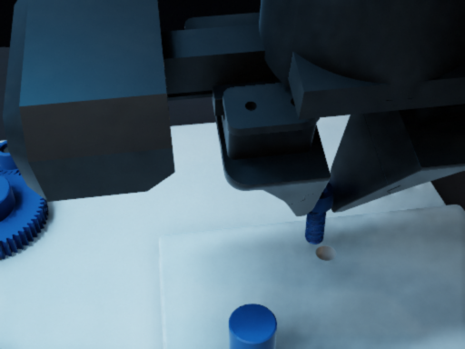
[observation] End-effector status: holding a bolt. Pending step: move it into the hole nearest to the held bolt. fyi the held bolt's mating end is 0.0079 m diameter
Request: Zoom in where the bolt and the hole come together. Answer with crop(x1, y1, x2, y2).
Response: crop(250, 200, 360, 310)
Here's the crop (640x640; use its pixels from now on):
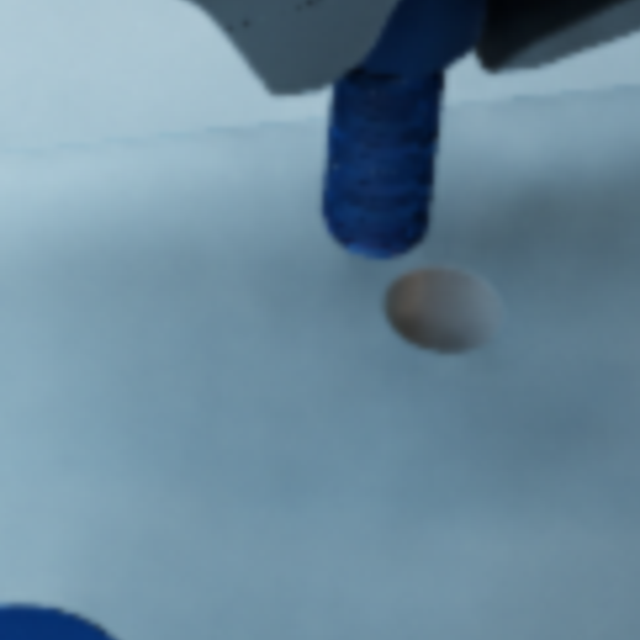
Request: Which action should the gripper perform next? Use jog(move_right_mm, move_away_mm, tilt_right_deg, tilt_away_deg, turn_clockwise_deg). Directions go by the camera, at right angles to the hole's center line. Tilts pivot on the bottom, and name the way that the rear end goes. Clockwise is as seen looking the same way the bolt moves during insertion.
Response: jog(5.9, 6.0, 1, 1, 0)
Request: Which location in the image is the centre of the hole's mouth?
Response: (443, 307)
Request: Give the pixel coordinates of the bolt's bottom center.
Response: (374, 219)
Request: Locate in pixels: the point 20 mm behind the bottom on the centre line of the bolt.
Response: (393, 18)
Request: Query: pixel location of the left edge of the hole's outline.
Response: (385, 299)
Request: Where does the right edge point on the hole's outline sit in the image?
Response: (502, 316)
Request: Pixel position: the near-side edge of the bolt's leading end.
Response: (369, 258)
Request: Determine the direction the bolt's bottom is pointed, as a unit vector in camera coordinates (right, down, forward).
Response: [0.03, 0.77, 0.63]
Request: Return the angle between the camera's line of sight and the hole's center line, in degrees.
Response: 44.0°
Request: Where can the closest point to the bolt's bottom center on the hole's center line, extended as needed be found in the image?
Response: (462, 174)
